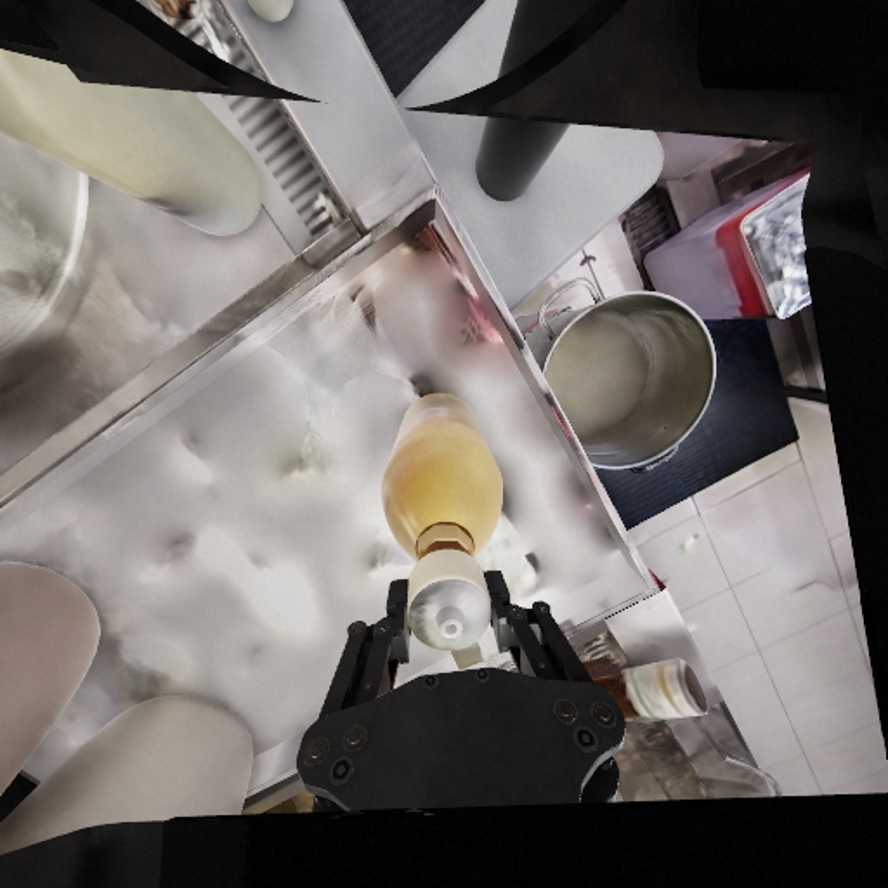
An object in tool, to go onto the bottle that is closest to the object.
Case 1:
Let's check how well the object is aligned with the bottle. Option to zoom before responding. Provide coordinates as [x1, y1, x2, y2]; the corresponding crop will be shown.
[360, 490, 540, 670]
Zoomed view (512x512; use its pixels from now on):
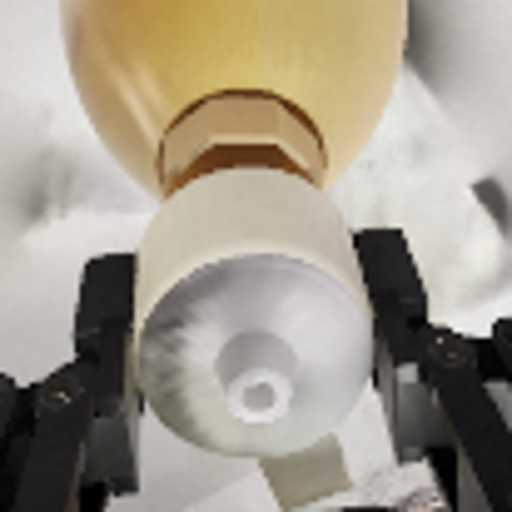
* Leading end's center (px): [246, 262]
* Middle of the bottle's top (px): [242, 206]
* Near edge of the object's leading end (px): [239, 163]
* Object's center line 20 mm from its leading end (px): [253, 342]
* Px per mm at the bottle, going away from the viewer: 4.7
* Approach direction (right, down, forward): [-0.04, -0.29, 0.96]
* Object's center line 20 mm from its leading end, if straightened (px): [253, 352]
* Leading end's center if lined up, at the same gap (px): [246, 252]
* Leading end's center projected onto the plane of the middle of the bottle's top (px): [243, 215]
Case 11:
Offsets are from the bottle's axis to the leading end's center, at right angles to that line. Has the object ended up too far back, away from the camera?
Yes
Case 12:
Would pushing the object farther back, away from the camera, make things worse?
Yes
